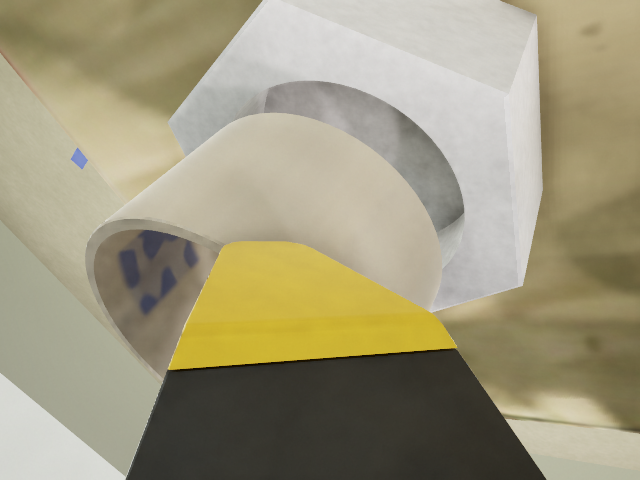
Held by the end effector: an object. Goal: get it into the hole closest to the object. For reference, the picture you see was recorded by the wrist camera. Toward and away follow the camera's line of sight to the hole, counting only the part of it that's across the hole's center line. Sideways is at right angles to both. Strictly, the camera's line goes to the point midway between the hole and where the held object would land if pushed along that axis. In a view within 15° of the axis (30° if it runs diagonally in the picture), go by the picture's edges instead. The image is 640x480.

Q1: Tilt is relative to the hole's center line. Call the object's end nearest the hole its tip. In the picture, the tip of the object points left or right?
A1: right
